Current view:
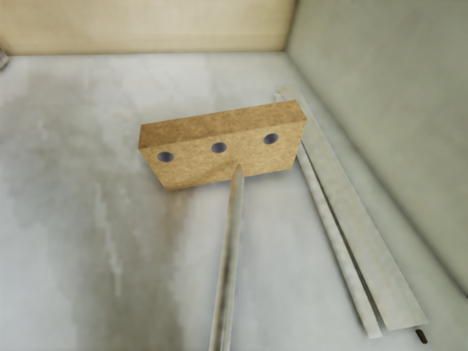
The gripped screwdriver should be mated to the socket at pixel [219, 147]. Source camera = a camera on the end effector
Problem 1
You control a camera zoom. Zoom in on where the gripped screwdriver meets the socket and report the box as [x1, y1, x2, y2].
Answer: [190, 130, 290, 230]
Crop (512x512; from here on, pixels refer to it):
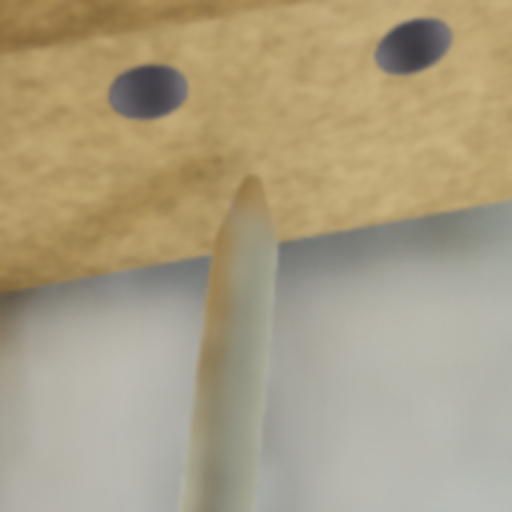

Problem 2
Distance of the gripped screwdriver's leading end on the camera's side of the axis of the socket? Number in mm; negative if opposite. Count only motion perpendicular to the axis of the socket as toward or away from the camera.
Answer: -9.0

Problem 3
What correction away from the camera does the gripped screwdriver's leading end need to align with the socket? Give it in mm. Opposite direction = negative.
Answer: -9.0

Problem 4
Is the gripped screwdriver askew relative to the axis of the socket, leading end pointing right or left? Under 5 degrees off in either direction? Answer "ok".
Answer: Right

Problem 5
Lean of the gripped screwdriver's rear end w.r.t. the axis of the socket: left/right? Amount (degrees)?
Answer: Left, 16 degrees

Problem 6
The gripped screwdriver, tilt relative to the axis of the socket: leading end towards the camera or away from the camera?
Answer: Away

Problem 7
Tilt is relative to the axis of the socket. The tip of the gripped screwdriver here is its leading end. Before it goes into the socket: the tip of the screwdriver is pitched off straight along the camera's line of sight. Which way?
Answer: Away from the lens

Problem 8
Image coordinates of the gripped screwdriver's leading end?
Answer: (252, 180)

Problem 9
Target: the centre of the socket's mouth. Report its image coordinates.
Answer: (148, 93)

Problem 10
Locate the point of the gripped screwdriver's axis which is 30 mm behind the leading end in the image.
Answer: (224, 451)

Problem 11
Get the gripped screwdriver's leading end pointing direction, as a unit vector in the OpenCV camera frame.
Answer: [0.10, -0.81, 0.58]

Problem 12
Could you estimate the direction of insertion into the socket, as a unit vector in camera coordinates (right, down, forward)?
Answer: [-0.18, -0.81, 0.56]

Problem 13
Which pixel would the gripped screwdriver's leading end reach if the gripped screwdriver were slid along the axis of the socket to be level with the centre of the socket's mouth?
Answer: (240, 131)
